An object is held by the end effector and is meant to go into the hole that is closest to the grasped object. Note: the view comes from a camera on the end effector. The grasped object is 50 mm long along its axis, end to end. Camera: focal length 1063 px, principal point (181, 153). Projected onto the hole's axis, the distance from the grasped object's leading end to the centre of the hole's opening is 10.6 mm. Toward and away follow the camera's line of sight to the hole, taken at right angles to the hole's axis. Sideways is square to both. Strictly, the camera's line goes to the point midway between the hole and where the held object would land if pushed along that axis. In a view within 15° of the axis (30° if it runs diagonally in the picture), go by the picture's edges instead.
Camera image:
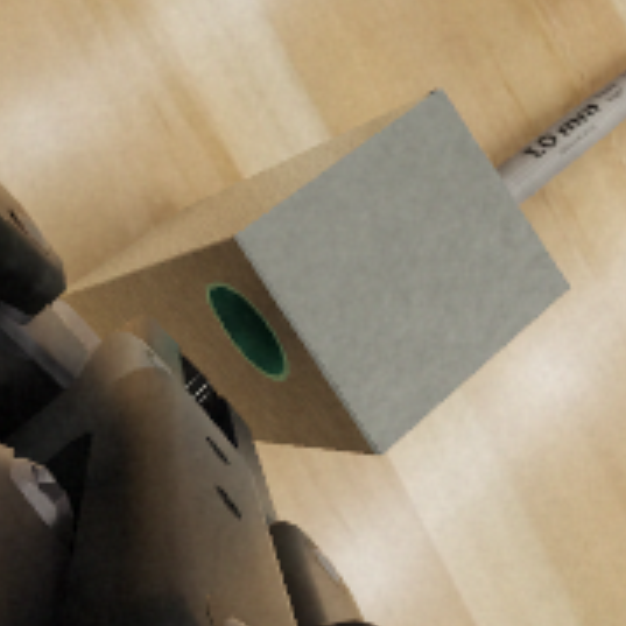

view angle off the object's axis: 75 degrees
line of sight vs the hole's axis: 70 degrees
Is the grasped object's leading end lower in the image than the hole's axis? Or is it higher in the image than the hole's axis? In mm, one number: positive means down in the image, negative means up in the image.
0.4
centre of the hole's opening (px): (245, 329)
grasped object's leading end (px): (189, 375)
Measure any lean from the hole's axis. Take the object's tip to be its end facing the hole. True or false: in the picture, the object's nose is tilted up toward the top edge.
True
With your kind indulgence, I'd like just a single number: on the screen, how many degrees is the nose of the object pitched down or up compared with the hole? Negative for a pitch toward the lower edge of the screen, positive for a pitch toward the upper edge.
+7°
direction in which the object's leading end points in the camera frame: [0.70, -0.61, 0.38]
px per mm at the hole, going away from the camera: 2.5
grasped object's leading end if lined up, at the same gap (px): (188, 373)
